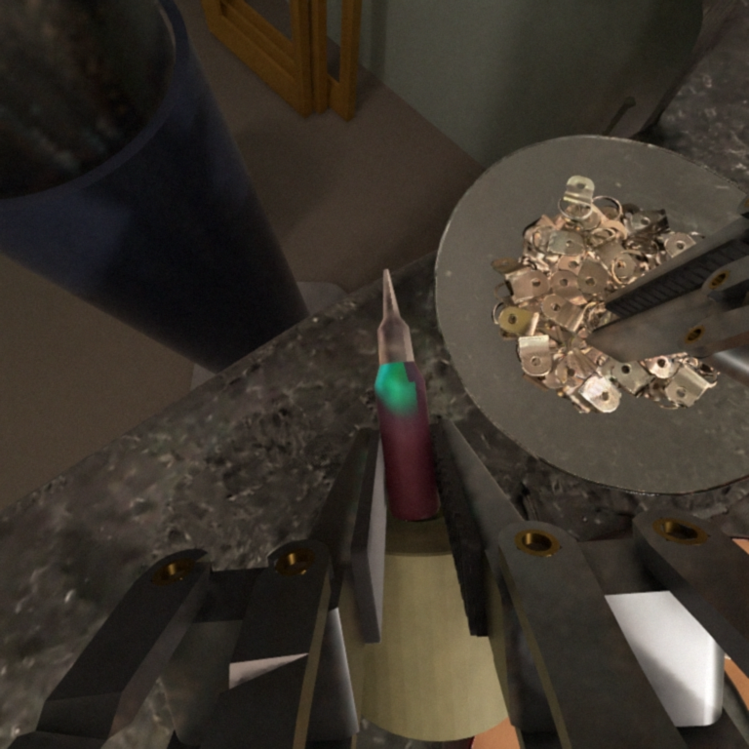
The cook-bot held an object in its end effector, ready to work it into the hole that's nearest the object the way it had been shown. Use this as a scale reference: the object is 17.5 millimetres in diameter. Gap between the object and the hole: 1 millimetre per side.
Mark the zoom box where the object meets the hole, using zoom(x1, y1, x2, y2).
zoom(290, 360, 610, 680)
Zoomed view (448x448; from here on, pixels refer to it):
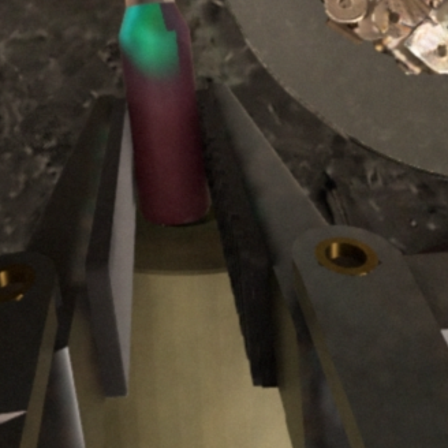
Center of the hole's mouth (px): (181, 212)
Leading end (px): (175, 212)
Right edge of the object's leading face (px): (210, 209)
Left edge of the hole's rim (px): (143, 213)
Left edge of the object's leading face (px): (140, 215)
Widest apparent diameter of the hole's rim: 76 px
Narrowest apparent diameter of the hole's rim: 27 px
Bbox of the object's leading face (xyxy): [140, 200, 210, 225]
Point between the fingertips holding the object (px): (165, 134)
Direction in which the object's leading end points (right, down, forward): [0.12, 0.99, -0.04]
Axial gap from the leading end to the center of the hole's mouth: 3 mm
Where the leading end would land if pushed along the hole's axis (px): (176, 225)
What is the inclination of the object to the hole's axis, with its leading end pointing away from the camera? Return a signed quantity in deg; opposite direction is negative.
0
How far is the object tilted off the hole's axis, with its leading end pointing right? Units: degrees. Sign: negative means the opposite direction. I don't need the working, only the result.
3
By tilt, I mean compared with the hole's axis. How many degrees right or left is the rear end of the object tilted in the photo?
3° left.
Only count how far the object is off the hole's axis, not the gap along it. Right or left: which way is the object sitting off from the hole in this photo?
left
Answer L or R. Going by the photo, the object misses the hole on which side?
L
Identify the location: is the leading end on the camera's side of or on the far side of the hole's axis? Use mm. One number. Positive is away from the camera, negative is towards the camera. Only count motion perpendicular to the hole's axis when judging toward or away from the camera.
-9
